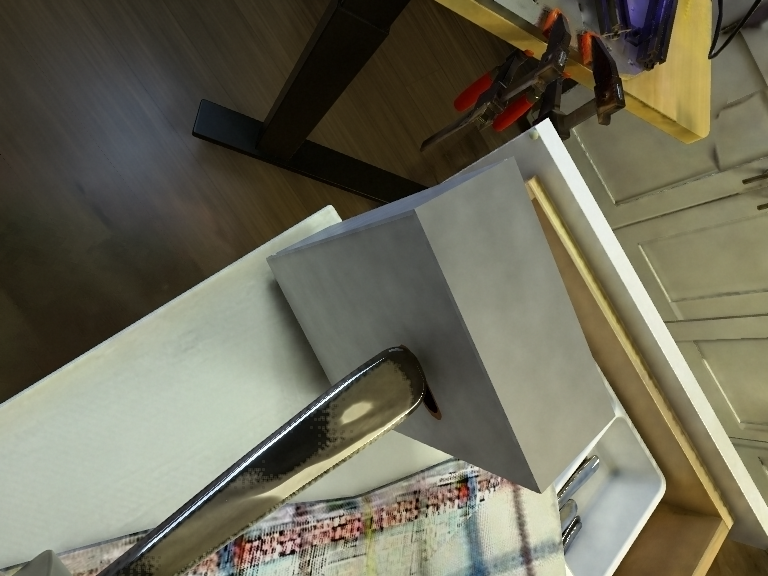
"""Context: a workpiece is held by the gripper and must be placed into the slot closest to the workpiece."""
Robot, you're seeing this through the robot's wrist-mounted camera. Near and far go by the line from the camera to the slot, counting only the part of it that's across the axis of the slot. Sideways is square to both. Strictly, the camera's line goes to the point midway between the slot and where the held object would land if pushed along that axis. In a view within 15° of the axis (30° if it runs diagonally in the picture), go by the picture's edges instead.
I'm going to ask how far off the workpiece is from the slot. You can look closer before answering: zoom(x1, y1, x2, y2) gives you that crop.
zoom(220, 250, 530, 560)
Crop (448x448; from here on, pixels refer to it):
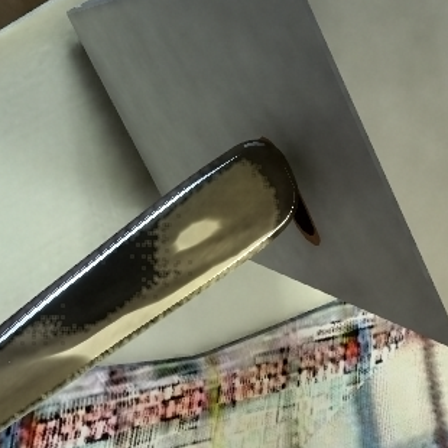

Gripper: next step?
Swing the workpiece's tail end 3 deg to the far side, pivoting on its leading end. Shift the workpiece 3.7 mm toward the bottom of the picture and 9.2 mm to the far side. Then slide it straight in.
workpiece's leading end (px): (288, 167)
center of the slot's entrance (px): (288, 191)
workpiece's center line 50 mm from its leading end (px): (60, 336)
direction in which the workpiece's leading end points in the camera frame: [0.75, -0.45, 0.49]
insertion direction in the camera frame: [0.77, -0.46, 0.45]
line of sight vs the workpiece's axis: 62 deg
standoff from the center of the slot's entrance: 1.1 mm
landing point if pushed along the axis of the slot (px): (293, 164)
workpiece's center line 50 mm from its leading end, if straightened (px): (58, 336)
